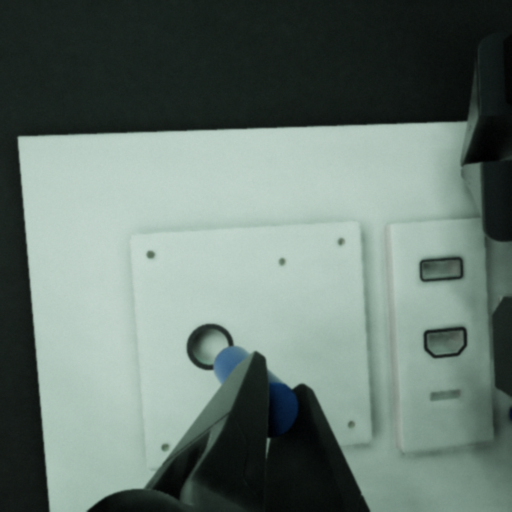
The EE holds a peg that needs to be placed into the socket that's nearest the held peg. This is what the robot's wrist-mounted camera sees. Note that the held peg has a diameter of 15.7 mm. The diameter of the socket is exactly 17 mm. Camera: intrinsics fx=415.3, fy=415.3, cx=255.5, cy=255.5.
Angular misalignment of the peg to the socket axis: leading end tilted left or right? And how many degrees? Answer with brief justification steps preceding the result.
Leading end at [232, 365]
30 mm back along its center line: [254, 389]
If it were straight, that would be at [238, 392]
The difference has a component of 15.8 px right
At about 3.07 px/mm, that's 15.8 / 3.07 = 5.1 mm
Its back end leans asin(5.1 / 30) = 10° that way, so its leading end points left
So: 10° left
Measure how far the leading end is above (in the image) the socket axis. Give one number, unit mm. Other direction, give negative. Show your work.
Leading end at [232, 365], socket at [210, 347]
Gap along the axis ≈ 32.4 mm
Pushed straight in, it lands at [228, 345]
Its miss has a component of 0.9 px toward the top of the picture
Scale that way ≈ 2.11 px/mm
Offset = 0.9 / 2.11 = 0.4 mm
So: 0.4
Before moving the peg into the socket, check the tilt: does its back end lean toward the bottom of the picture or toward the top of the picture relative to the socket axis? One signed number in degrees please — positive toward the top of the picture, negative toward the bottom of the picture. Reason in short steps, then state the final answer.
Leading end at [232, 365]
30 mm back along its center line: [254, 389]
If it were straight, that would be at [238, 392]
The difference has a component of 1.7 px toward the top of the picture
At about 3.05 px/mm, that's 1.7 / 3.05 = 0.6 mm
Its back end leans asin(0.6 / 30) = 1° that way, so its leading end points toward the bottom of the picture
So: 1
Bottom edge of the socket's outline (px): [210, 365]
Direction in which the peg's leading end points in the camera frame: [-0.29, -0.01, 0.96]
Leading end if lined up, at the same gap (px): [211, 367]
